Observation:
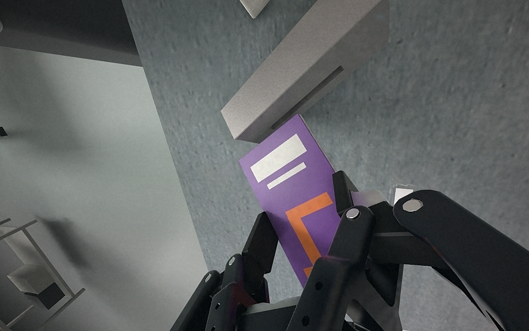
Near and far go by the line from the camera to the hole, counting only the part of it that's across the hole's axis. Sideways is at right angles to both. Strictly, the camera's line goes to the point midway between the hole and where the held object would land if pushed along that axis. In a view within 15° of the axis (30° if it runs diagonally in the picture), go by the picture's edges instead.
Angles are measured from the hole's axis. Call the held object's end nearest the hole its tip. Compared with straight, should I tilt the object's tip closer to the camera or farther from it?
Farther from the camera.

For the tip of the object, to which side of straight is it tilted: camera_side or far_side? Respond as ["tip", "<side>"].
["tip", "camera_side"]

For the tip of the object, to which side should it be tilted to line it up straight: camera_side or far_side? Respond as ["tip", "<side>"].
["tip", "far_side"]

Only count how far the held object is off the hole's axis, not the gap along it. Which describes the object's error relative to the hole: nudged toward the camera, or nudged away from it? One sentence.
It's nudged away from the camera.

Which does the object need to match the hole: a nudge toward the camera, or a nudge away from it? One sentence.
It needs a nudge toward the camera.

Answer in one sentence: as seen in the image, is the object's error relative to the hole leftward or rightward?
Its error is leftward.
